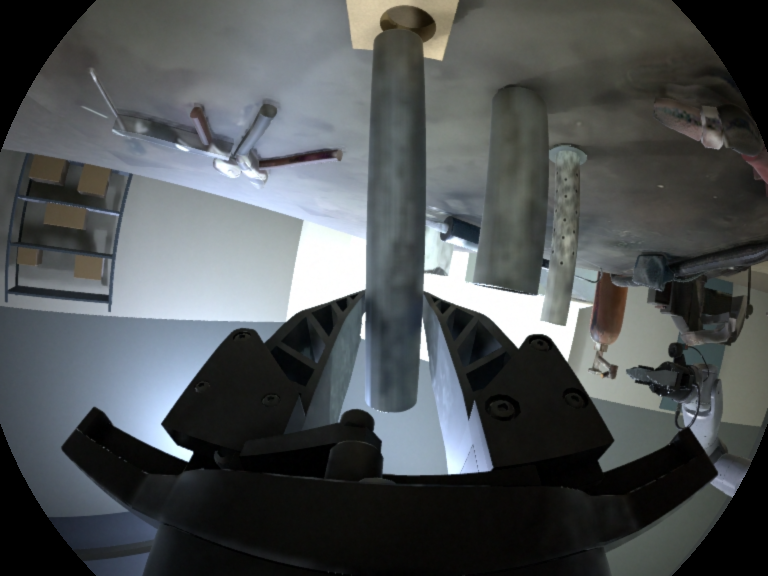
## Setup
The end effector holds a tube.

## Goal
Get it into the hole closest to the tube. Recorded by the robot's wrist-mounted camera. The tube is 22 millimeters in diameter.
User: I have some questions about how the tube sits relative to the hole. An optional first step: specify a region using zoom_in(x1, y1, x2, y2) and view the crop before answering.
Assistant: zoom_in(270, 0, 520, 250)
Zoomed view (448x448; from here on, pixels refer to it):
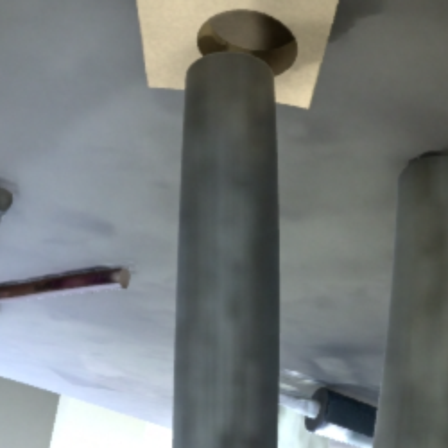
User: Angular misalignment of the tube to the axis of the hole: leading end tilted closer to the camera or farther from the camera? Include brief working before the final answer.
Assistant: If it were straight, the tube would be seen about 42° from end-on
It's seen about 48° from end-on
Its rear end leans 48 - 42 = 6° farther from the camera, so its leading end points closer to the camera
Final answer: Closer
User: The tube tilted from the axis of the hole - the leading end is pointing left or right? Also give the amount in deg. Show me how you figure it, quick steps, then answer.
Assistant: Leading end at [229, 78]
50 mm back along its center line: [228, 244]
If it were straight, that would be at [191, 230]
The difference has a component of 39.5 px right
At about 4.72 px/mm, that's 39.5 / 4.72 = 8.4 mm
Its rear end leans asin(8.4 / 50) = 10° that way, so its leading end points left
Final answer: Left, 10°
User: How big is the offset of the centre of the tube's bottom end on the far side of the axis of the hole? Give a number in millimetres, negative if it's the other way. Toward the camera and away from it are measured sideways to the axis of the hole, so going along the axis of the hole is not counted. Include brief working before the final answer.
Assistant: Leading end at [229, 78], hole at [247, 46]
Gap along the axis ≈ 6.1 mm
Pushed straight in, it lands at [233, 64]
Its miss has a component of 20.6 px farther from the camera
Scale that way ≈ 2.71 px/mm
Offset = 20.6 / 2.71 = 7.6 mm
Final answer: 7.6
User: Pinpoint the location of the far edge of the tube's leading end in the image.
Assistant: [223, 102]
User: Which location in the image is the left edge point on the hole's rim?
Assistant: [197, 36]
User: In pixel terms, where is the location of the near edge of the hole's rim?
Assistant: [257, 11]
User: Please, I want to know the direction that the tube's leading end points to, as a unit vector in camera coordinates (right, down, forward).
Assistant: [0.02, -0.99, -0.14]
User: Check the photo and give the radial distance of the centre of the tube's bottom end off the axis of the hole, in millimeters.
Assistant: 7.9 mm
